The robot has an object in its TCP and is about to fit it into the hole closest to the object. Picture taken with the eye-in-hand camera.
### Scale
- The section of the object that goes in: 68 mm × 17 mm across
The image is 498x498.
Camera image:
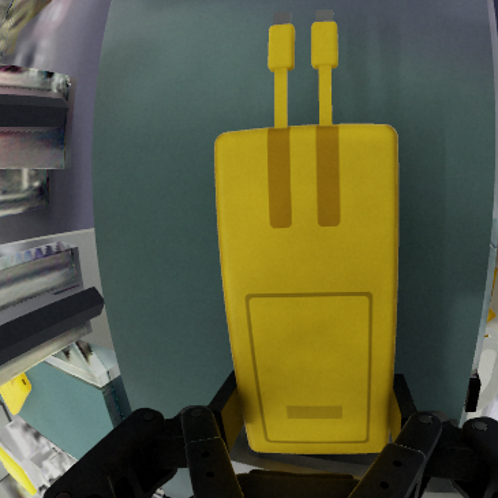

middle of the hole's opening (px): (319, 453)
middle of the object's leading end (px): (318, 446)
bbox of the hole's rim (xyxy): [242, 428, 396, 479]
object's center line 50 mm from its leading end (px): (313, 358)
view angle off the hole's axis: 46.3°
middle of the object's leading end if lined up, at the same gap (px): (319, 451)
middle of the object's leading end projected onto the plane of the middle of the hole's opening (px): (318, 448)
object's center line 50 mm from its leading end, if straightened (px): (314, 359)

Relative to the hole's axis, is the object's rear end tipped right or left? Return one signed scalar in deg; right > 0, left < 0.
-0.6

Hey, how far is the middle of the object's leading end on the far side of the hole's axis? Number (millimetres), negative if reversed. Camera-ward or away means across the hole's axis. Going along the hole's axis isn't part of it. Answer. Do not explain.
3.7

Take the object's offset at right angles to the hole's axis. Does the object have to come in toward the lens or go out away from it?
in

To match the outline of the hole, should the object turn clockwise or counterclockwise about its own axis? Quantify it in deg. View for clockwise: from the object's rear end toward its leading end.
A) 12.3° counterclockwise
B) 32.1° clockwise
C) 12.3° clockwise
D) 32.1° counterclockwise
C
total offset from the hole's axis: 3.7 mm
